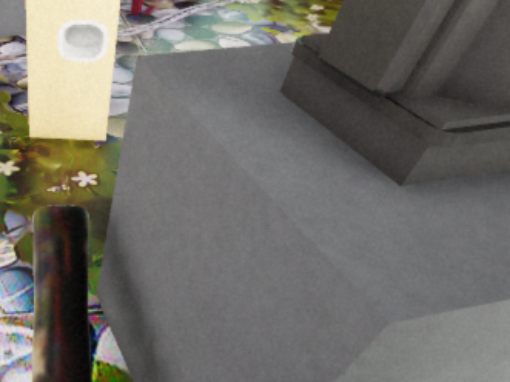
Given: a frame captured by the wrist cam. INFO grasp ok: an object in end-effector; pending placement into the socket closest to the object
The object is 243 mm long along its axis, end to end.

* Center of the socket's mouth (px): (82, 41)
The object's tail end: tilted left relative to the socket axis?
No
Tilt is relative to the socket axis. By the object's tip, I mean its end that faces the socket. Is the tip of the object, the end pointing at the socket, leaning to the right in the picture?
No
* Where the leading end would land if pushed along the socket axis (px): (82, 60)
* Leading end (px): (60, 216)
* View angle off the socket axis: 20°
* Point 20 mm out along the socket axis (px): (81, 51)
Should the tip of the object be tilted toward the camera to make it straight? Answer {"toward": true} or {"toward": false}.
{"toward": false}
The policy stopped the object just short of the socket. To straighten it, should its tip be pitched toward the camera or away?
Its tip should be pitched away from the camera.
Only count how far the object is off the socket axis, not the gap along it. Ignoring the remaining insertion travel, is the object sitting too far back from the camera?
Yes.
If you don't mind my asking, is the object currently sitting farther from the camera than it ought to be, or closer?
farther
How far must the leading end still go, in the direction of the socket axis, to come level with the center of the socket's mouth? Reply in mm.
Hard to tell at this size: probably 167 to 210 mm. A closer look would help.
